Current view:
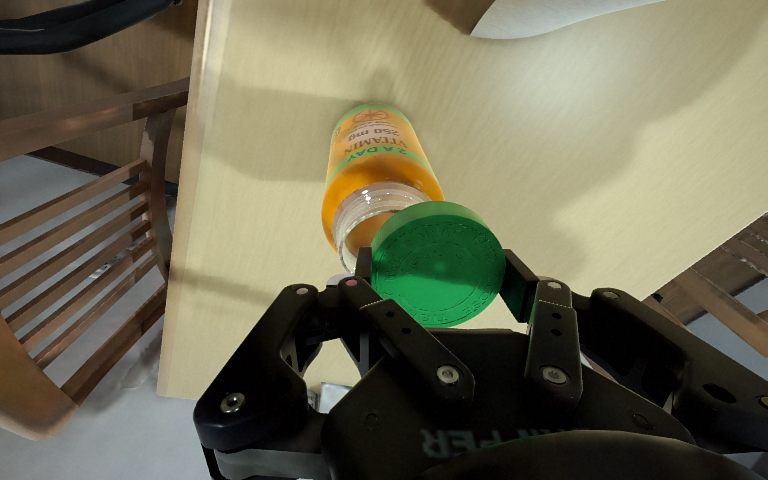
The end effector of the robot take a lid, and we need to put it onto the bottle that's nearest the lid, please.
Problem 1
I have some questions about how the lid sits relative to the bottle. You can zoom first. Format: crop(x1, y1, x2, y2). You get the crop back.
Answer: crop(260, 130, 580, 450)
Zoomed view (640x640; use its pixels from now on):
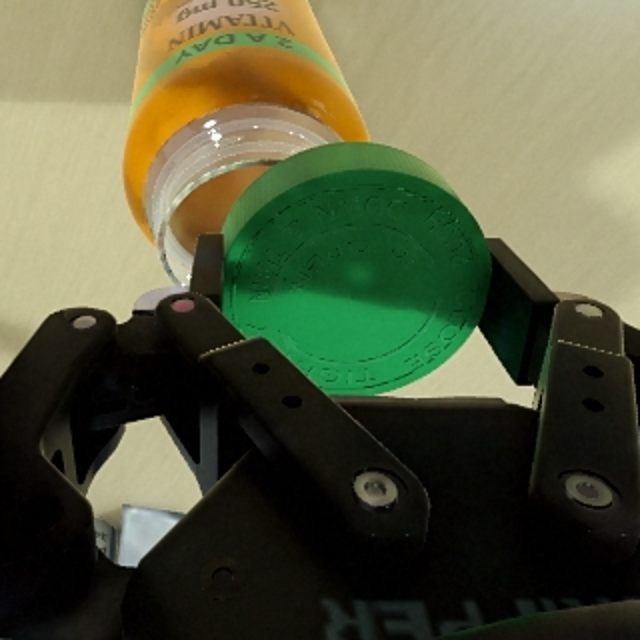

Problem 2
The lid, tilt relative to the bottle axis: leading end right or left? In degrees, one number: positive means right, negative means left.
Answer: 1

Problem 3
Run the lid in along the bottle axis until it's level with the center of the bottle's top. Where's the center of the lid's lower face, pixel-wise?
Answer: [330, 223]

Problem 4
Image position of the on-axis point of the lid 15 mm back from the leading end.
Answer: [352, 290]

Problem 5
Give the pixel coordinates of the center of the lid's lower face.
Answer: [342, 260]

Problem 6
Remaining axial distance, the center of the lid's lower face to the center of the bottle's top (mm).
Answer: 16.8 mm

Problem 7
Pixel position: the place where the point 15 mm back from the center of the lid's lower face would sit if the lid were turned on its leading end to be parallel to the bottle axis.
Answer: [355, 298]

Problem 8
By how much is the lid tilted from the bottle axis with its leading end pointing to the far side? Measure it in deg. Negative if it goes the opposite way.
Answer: 11

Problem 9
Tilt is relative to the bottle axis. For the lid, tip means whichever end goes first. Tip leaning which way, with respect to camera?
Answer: Away from the camera.

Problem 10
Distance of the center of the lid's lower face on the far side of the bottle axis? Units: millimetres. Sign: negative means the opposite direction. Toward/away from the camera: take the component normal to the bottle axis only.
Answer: -1.8

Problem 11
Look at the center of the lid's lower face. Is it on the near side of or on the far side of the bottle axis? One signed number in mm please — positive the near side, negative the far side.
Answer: 1.8
